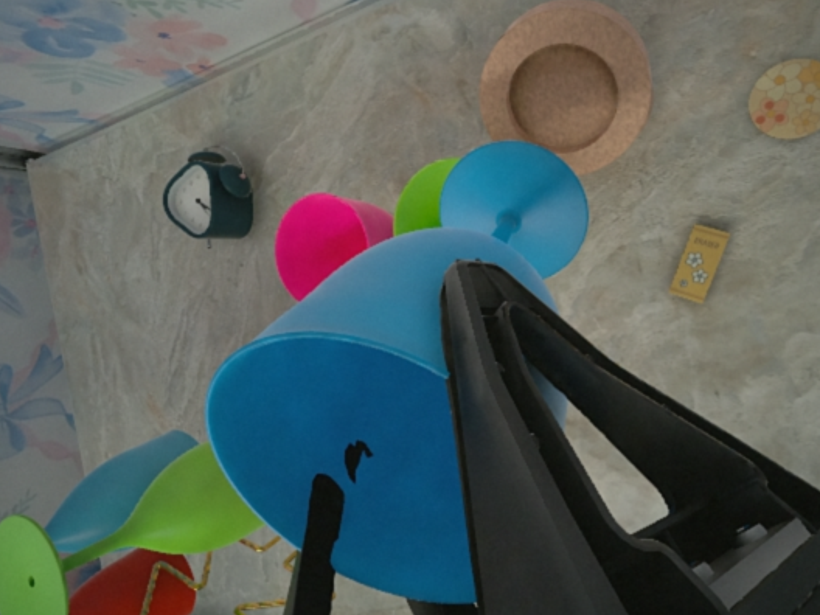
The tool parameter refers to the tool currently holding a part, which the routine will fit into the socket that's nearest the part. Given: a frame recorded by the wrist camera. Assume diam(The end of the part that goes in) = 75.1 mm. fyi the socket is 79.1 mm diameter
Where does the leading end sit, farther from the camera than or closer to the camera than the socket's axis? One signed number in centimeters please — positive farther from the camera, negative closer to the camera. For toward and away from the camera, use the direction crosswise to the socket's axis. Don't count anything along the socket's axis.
-0.2

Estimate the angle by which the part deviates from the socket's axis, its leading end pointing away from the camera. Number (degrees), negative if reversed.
+13

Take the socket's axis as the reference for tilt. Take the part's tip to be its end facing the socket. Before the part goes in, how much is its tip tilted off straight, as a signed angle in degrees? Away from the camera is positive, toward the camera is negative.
+13°

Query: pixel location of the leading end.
[511, 216]

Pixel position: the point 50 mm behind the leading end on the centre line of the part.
[488, 259]

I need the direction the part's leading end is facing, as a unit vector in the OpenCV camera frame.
[0.28, -0.48, 0.83]

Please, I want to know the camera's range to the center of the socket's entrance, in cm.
38.3 cm

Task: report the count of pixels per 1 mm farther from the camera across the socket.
1.4

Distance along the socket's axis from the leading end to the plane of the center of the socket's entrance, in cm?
Can't tell exactly from this far: roughly 14 to 17.9 cm. A closer look would settle it.

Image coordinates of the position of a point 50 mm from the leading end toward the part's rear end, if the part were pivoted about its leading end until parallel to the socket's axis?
[489, 281]

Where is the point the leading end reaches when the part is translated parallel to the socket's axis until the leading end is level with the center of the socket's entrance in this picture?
[552, 97]
